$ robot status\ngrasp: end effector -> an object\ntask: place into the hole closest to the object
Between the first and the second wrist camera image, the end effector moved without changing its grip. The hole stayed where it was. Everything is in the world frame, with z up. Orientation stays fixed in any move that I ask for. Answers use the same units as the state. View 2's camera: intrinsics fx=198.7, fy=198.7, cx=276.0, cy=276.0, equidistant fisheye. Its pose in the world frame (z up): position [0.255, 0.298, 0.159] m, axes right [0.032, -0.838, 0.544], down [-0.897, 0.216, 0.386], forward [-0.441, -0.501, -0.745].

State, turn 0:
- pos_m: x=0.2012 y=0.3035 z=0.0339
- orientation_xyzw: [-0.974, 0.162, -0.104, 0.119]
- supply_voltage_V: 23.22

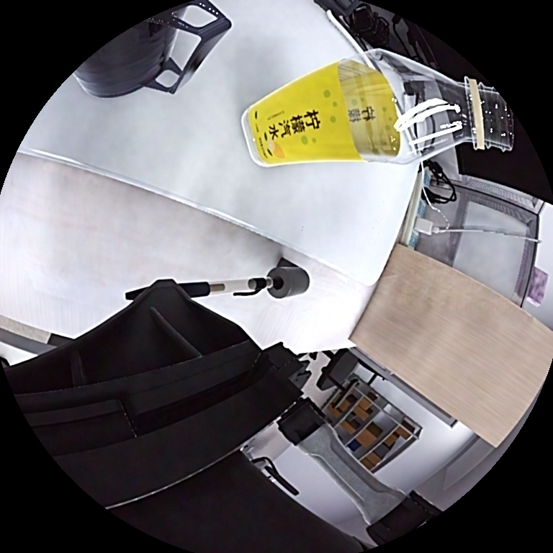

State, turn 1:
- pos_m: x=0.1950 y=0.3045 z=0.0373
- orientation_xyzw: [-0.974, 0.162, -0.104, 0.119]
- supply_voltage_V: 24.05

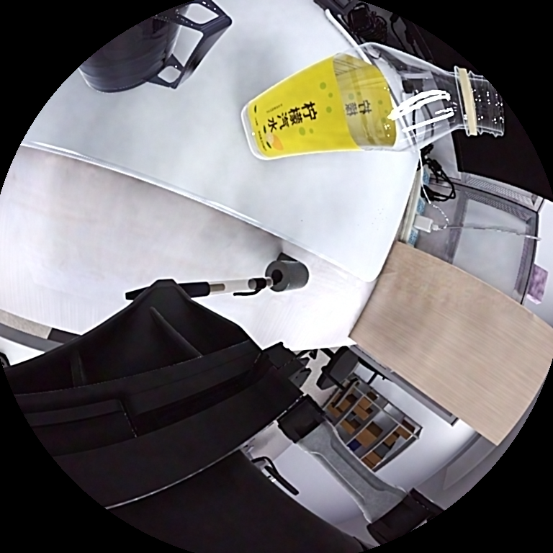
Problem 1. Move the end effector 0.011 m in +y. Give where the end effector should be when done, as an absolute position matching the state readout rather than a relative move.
x=0.1950 y=0.3155 z=0.0373
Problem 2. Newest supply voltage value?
24.05 V
